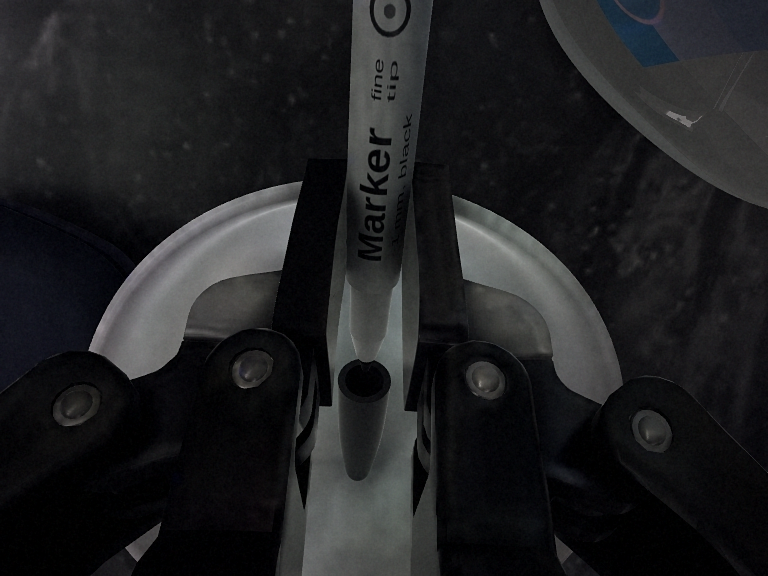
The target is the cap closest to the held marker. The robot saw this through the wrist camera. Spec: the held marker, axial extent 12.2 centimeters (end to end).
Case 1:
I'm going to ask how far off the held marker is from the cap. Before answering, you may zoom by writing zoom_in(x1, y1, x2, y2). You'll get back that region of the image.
zoom_in(300, 290, 430, 420)
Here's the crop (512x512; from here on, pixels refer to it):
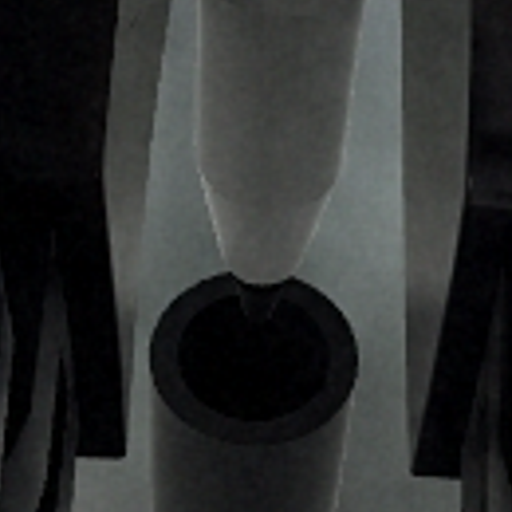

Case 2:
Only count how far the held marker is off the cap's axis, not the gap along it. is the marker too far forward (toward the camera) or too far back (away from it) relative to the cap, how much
too far back, 2.3 mm

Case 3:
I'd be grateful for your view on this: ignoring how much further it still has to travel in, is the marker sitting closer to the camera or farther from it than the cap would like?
farther

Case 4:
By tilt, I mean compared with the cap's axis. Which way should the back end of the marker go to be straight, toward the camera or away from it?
Away from the camera, by 2°.
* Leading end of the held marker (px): (257, 317)
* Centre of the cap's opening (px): (253, 355)
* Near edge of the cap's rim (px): (248, 421)
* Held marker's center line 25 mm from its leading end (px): (276, 60)
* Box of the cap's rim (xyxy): [177, 293, 329, 420]
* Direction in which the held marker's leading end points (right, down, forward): [-0.07, 0.66, 0.75]
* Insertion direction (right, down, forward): [-0.07, 0.69, 0.72]
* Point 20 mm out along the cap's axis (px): (269, 148)
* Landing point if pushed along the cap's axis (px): (256, 325)
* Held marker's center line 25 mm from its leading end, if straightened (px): (277, 47)
